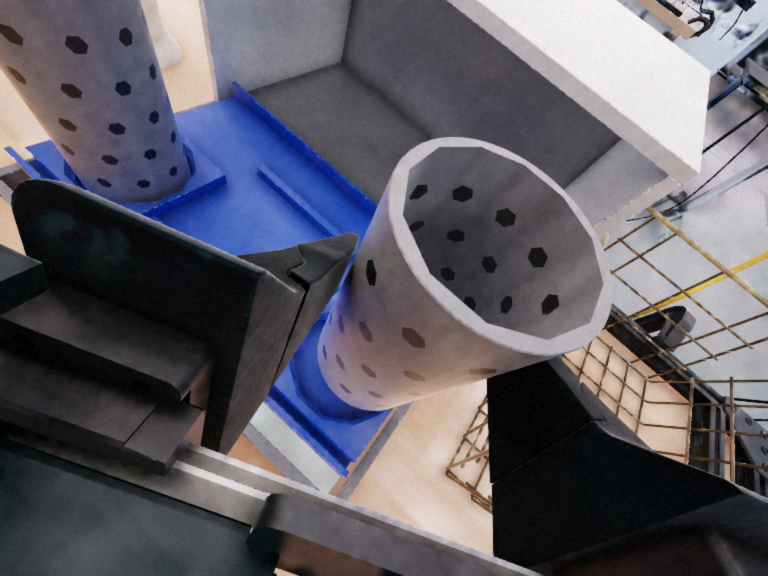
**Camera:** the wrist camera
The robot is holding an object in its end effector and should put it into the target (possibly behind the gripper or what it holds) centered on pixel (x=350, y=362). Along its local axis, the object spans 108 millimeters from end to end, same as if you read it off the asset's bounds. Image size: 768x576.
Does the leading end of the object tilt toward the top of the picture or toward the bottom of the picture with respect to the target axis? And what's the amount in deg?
0 degrees
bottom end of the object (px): (373, 351)
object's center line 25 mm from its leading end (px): (389, 337)
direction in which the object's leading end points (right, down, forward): [-0.31, 0.43, 0.84]
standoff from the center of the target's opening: 24.3 mm
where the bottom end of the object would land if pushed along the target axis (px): (361, 362)
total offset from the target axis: 7.1 mm
